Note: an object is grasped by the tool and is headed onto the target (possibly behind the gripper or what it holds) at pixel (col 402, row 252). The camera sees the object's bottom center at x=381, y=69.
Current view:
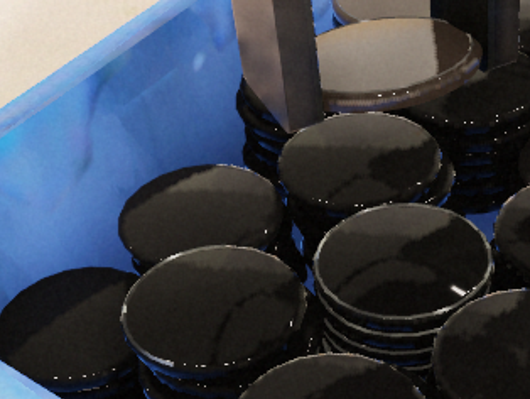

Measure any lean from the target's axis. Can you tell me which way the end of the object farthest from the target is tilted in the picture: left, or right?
Left
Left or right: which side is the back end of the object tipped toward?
Left
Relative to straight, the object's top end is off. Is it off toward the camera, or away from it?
away
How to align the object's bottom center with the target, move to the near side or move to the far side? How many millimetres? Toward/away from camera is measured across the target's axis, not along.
Near side, 5.1 mm
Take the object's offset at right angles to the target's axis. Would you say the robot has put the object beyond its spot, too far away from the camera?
Yes
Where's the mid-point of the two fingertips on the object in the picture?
x=381, y=74
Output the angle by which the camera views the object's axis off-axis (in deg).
67.3°
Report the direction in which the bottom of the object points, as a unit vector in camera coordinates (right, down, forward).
[0.14, 0.82, 0.56]
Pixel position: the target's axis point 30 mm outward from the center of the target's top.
x=397, y=128
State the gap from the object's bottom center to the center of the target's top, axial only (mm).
39.4 mm
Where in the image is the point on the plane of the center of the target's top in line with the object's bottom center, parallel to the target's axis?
x=389, y=237
